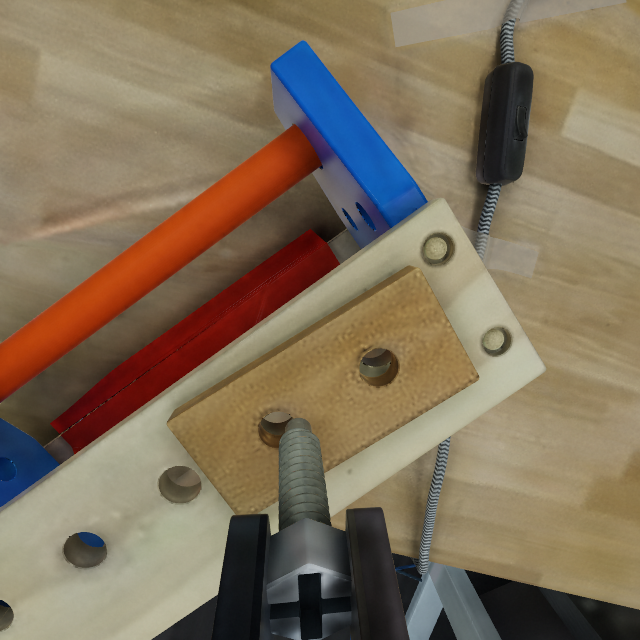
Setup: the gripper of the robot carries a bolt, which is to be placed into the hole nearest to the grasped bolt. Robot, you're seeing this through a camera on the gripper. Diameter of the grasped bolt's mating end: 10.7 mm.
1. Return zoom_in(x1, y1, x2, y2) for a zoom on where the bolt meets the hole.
zoom_in(190, 330, 400, 540)
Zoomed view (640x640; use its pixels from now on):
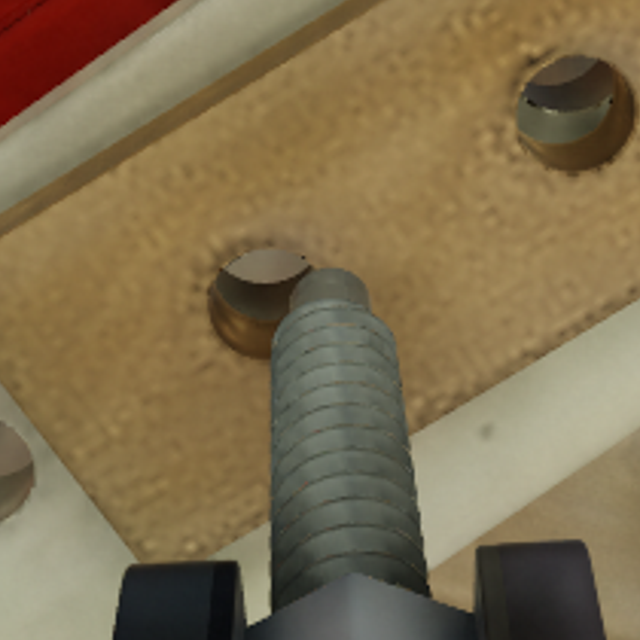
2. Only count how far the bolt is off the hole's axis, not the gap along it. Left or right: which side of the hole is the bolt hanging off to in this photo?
right
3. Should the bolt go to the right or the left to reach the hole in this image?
The left
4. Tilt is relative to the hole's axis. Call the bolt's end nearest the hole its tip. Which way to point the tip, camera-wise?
Away from the camera.
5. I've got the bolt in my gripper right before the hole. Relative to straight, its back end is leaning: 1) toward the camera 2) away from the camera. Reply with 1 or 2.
2
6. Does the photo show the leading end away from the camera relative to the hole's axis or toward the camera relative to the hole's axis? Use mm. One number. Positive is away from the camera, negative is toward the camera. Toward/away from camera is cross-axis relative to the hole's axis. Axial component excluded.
-6
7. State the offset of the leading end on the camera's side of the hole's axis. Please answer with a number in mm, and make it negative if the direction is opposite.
+6
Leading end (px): (329, 298)
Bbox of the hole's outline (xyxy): [207, 250, 328, 361]
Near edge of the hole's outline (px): (266, 249)
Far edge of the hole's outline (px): (270, 362)
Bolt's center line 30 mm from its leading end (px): (347, 550)
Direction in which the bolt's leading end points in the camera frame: [-0.09, -0.36, 0.93]
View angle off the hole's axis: 26°
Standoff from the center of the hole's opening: 11 mm
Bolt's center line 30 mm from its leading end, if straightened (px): (345, 491)
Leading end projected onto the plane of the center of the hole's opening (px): (326, 250)
